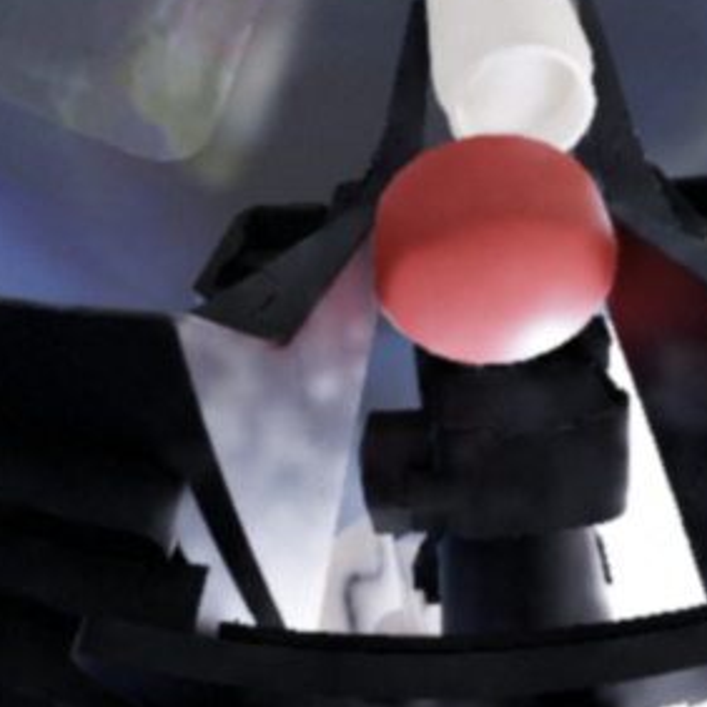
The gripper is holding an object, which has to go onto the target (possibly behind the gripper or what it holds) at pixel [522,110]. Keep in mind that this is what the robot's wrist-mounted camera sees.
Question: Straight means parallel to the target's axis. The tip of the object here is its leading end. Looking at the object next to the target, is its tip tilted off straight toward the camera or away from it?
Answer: Its tip is tilted off away from the camera.

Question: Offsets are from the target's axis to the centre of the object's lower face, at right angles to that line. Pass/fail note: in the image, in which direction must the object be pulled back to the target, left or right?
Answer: Right

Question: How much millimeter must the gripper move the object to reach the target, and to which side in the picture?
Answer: 11 mm to the right

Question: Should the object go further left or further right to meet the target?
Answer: right
